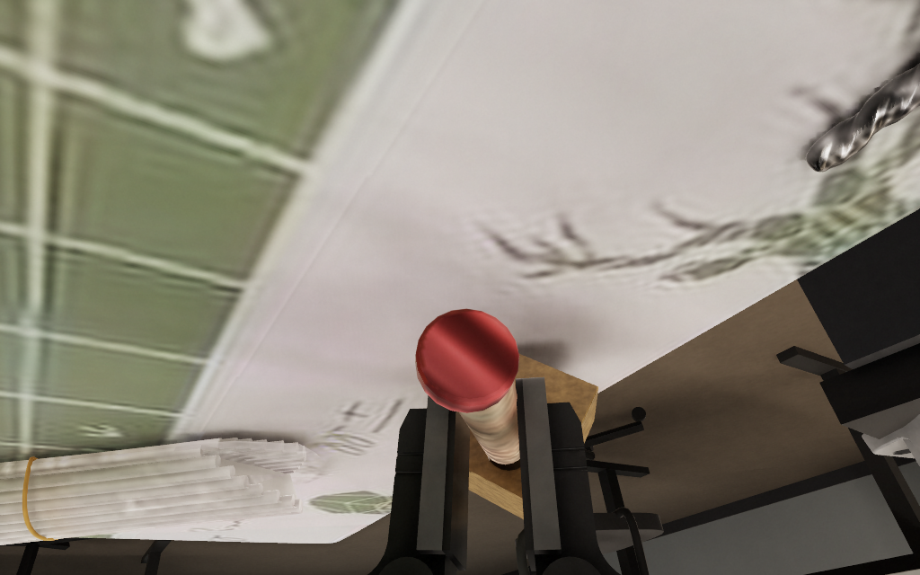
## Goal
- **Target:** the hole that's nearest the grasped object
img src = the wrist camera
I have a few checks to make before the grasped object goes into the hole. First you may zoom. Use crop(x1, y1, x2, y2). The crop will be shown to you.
crop(430, 320, 610, 500)
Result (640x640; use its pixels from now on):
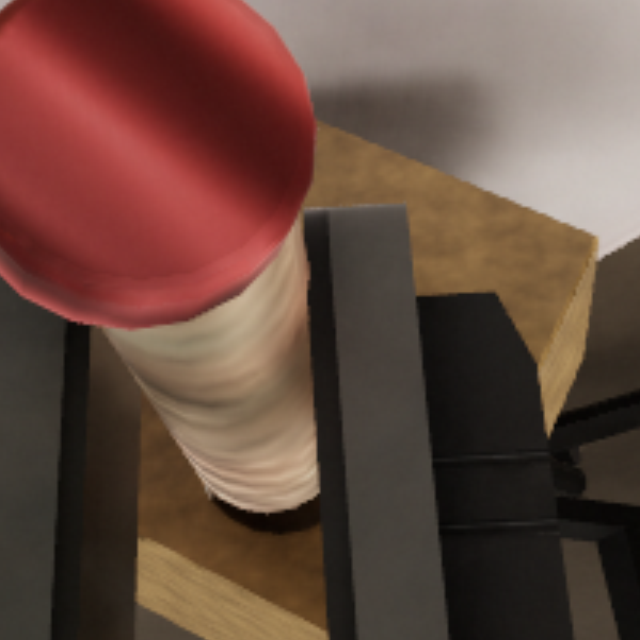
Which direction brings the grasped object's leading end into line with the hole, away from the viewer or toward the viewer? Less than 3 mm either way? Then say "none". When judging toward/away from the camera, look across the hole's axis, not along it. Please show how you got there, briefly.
Leading end at (266, 432), hole at (279, 448)
Gap along the axis ≈ 6.6 mm
Pushed straight in, it lands at (272, 456)
Its miss has a component of 6.0 px toward the viewer
Scale that way ≈ 11.06 px/mm
Offset = 6.0 / 11.06 = 0.5 mm
So: none
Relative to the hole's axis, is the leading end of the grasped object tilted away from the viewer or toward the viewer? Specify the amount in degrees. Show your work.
If it were straight, the grasped object would be seen about 19° from end-on
It's seen about 11° from end-on
Its tail end leans 19 - 11 = 8° toward the viewer, so its leading end points away from the viewer
So: Away, 8°
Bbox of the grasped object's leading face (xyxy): [187, 352, 346, 514]
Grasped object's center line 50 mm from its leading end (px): (205, 286)
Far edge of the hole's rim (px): (259, 369)
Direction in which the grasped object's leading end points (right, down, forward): [0.15, 0.44, 0.89]
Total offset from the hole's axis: 0.9 mm
